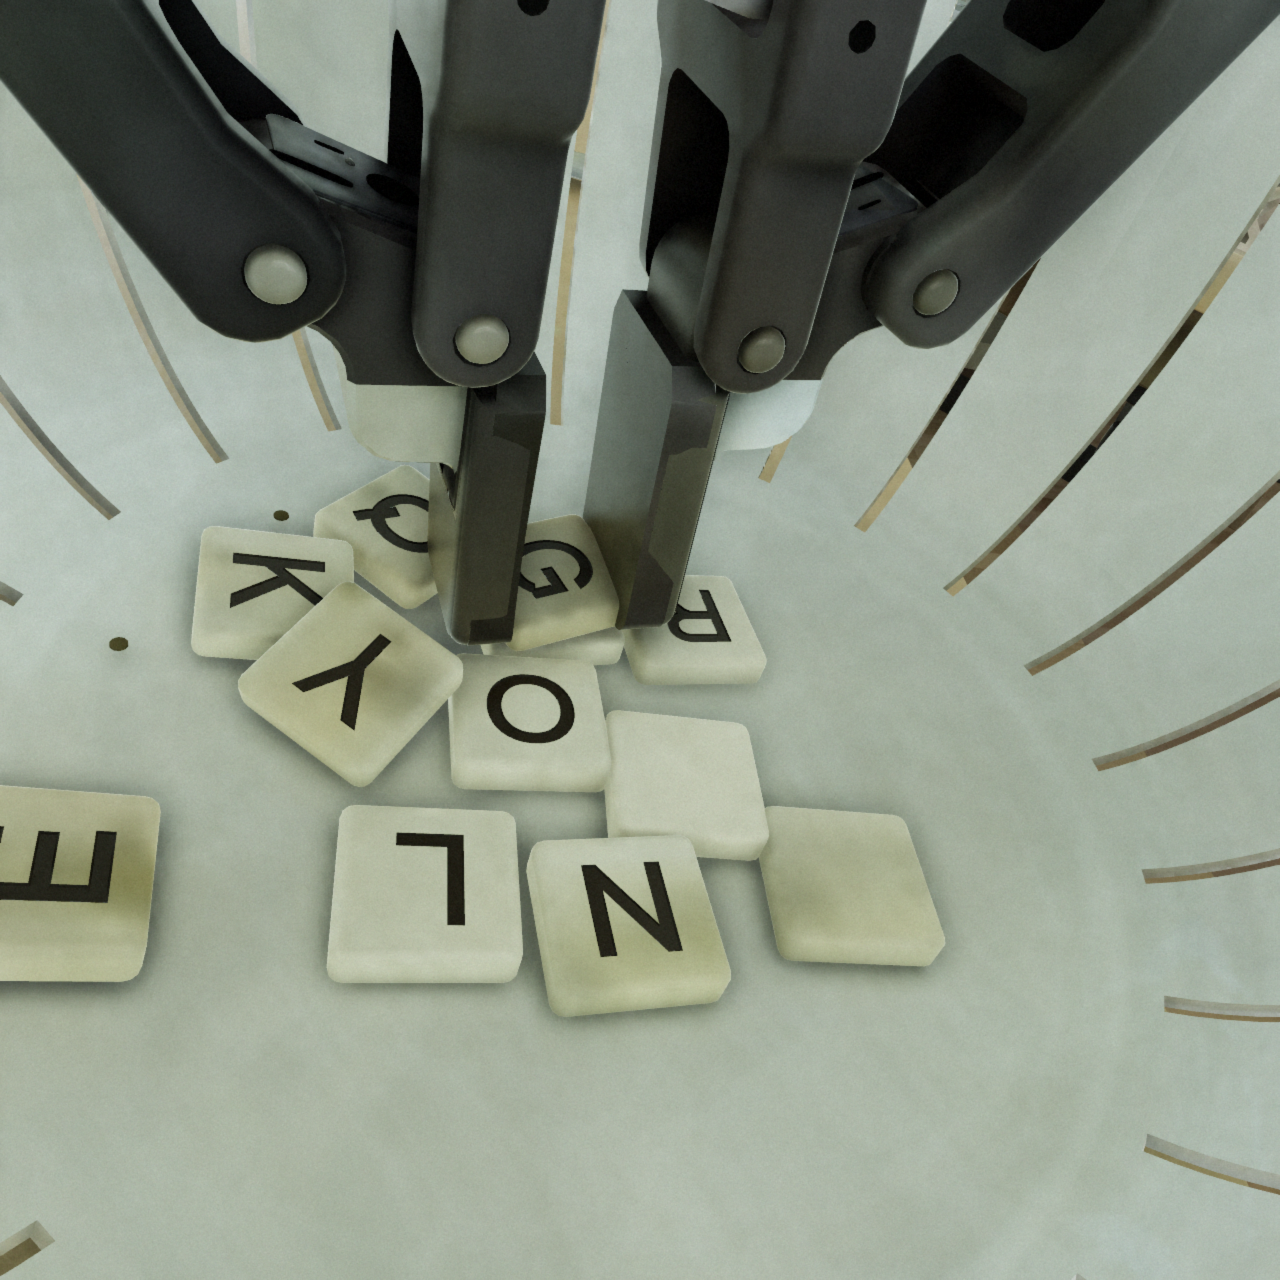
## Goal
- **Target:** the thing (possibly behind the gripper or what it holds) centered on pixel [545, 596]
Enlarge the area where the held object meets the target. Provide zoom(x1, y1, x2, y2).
zoom(450, 470, 730, 750)
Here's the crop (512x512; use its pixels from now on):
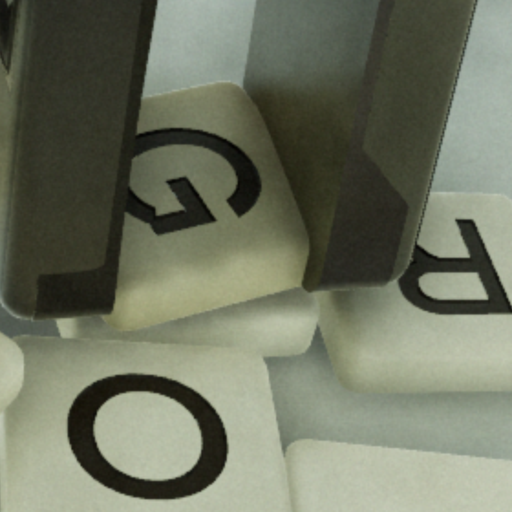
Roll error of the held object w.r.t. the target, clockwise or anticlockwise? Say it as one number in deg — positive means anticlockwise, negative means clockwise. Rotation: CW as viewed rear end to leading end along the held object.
12
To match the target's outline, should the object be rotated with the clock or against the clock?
with
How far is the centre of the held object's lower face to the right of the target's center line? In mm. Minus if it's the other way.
-0.2
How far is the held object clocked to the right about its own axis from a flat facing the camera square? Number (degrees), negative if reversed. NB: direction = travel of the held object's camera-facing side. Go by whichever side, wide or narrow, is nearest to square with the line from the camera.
33
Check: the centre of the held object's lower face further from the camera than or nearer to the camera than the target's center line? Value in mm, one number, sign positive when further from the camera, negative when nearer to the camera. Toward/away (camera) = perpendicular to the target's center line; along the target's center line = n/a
-0.5
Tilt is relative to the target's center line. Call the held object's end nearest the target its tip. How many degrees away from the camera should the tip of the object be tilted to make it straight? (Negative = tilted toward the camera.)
-3°
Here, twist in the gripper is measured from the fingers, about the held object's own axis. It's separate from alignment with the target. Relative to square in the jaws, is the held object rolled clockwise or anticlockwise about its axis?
Anticlockwise
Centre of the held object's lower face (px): (174, 222)
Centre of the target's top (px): (174, 231)
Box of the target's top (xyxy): [24, 149, 329, 326]
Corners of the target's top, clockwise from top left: (24, 152), (258, 149), (329, 314), (77, 326)
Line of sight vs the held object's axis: 47°
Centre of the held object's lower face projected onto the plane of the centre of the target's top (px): (170, 235)
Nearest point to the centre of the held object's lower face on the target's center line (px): (177, 218)
